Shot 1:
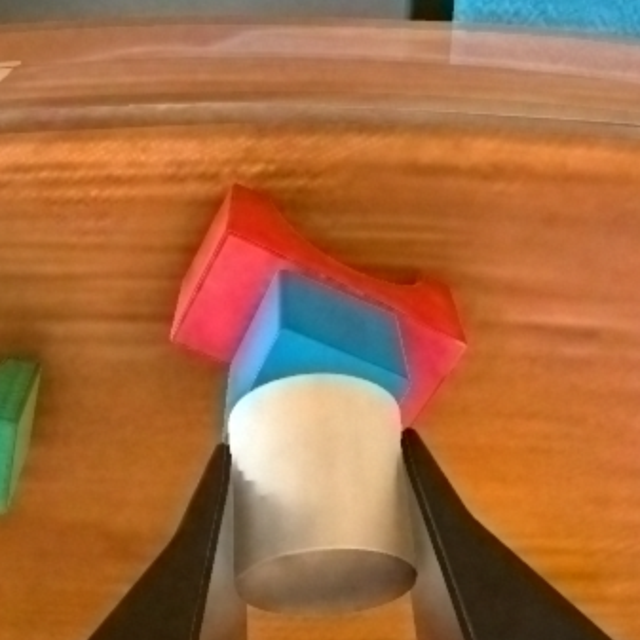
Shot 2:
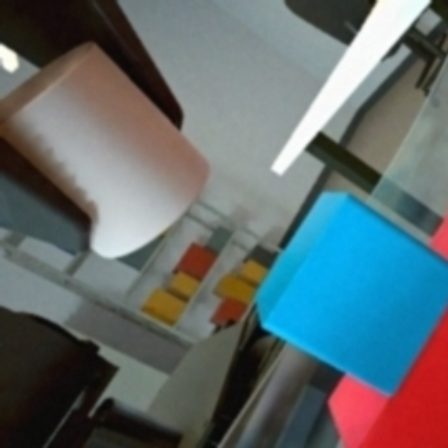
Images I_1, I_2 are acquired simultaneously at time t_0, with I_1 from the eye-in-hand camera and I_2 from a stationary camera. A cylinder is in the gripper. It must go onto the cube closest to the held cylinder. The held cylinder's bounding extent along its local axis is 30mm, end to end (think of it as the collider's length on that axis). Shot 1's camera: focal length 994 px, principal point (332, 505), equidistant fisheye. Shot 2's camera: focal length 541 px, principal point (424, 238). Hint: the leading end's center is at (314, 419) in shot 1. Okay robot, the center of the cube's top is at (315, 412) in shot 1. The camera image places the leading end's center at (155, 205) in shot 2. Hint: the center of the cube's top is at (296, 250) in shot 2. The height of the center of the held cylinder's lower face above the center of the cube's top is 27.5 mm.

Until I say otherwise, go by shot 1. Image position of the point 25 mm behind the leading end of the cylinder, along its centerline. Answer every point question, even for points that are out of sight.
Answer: (324, 556)

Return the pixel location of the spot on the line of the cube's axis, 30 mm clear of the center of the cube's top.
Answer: (319, 505)

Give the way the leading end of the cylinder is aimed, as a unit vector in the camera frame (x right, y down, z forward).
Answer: [-0.07, -0.90, 0.43]

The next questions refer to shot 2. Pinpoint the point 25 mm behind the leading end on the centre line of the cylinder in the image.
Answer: (50, 112)

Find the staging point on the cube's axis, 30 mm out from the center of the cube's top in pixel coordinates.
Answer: (157, 165)

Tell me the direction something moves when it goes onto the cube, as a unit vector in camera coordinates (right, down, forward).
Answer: [0.78, 0.53, 0.33]

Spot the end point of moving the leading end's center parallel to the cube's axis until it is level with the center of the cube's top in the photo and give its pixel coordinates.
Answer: (269, 272)

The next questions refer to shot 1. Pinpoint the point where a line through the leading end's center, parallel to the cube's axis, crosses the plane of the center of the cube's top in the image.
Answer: (311, 340)

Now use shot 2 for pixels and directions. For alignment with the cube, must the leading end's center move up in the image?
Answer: Yes

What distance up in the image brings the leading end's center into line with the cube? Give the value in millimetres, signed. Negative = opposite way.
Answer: 7.0

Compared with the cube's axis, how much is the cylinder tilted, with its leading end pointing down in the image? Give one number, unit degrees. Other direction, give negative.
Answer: 12

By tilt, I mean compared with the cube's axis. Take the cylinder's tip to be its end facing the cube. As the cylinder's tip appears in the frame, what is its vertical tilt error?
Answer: Tip tilted down

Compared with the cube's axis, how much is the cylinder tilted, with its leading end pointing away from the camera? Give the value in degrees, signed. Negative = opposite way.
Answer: 24

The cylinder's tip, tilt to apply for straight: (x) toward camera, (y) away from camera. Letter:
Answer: x

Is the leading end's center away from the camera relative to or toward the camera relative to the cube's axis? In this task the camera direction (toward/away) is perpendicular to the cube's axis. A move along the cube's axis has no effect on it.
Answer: Away

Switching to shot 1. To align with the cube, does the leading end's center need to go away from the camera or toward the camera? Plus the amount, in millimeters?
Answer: Away, 16.3 mm

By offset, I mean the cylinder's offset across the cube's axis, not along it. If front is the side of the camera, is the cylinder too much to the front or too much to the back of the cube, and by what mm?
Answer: Too much to the front, 16.3 mm.

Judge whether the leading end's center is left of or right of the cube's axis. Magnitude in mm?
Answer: Left, 0.3 mm

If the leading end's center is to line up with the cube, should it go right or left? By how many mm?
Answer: Right, 0.3 mm
